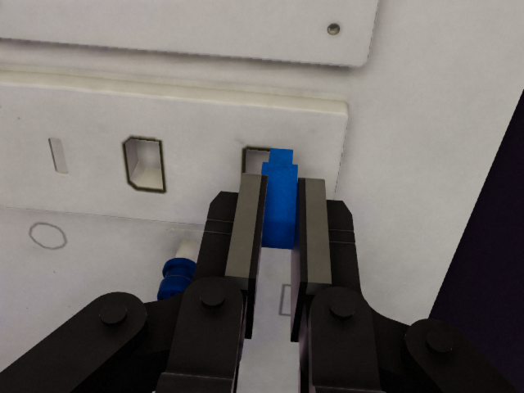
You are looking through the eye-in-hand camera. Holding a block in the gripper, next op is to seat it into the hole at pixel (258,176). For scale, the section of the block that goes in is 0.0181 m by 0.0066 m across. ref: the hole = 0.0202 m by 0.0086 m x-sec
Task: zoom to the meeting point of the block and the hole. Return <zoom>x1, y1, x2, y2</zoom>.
<zoom>200, 50, 430, 280</zoom>
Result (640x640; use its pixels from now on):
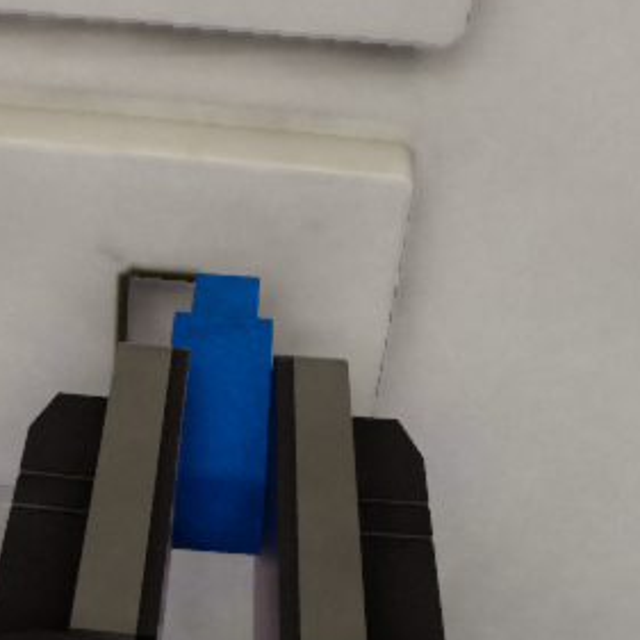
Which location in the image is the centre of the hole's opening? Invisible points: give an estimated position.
[161, 351]
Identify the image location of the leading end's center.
[225, 344]
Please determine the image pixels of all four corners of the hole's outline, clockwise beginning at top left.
[127, 277], [204, 283], [193, 420], [122, 414]
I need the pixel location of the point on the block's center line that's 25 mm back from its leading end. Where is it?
[213, 510]
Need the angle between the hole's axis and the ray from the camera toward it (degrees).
38°
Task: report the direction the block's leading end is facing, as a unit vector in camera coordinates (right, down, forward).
[0.07, -0.64, 0.76]
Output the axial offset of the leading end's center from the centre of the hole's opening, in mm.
12.8 mm
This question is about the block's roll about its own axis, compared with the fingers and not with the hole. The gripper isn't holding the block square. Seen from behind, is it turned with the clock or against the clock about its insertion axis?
It's turned against the clock.
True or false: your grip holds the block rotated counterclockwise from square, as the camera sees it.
True
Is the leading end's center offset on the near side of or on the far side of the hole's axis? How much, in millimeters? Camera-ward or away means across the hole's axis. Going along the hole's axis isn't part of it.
near side, 12.0 mm
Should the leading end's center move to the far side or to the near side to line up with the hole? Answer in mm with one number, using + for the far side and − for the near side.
12.0
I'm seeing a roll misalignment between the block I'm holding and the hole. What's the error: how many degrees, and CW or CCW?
3° CCW
